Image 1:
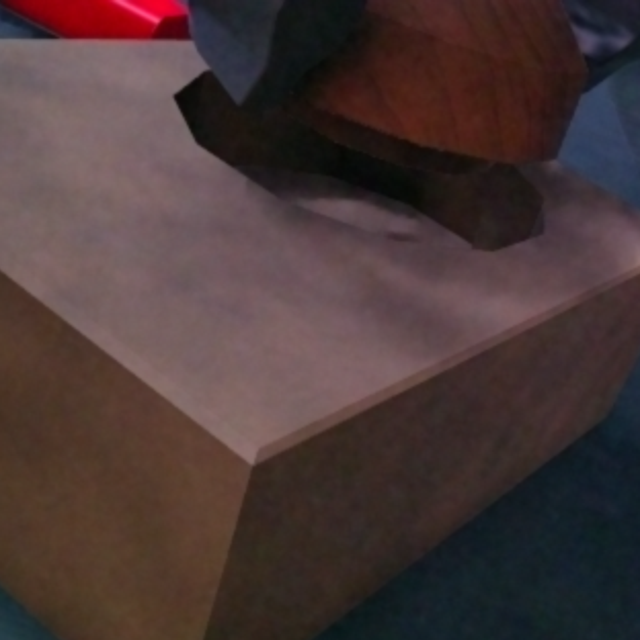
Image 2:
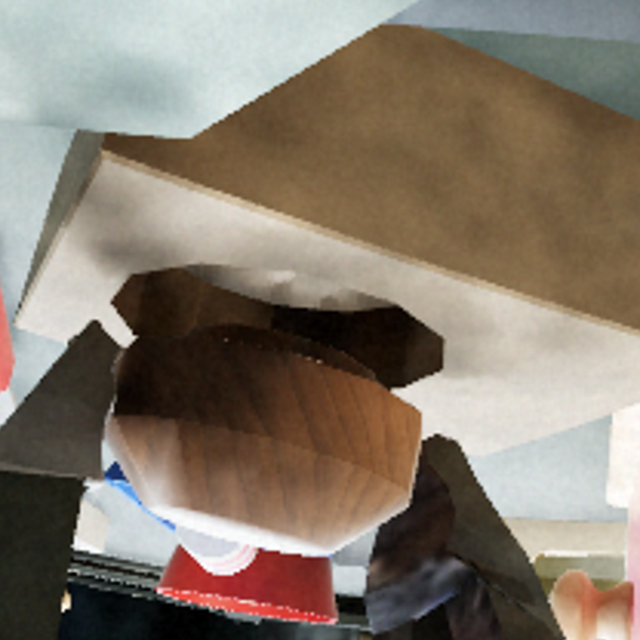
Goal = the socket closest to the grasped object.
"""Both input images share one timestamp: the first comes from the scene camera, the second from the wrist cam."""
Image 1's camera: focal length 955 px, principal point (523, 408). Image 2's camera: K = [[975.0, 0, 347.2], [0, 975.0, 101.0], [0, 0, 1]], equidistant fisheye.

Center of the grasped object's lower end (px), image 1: (382, 126)
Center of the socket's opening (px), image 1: (373, 151)
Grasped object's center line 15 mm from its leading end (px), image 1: (417, 7)
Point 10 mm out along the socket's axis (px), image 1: (395, 77)
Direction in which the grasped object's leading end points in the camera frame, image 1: [-0.35, 0.82, 0.45]
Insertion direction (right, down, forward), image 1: [-0.36, 0.78, 0.51]
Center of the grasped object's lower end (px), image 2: (279, 363)
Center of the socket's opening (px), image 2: (277, 338)
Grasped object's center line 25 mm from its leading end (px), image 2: (237, 531)
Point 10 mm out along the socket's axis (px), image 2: (266, 403)
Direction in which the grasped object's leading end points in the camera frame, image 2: [0.20, -0.81, 0.55]
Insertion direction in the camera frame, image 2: [0.13, -0.82, 0.56]
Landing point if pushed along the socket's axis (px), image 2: (283, 338)
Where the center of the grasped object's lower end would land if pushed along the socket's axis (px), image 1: (373, 154)
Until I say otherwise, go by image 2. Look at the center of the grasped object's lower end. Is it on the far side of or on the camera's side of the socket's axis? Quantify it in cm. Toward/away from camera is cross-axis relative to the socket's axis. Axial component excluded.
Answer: 0.0 cm
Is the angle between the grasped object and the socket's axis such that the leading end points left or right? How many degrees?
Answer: Right, 4°
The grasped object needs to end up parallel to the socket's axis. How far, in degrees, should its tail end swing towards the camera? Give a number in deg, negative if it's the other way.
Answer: +1
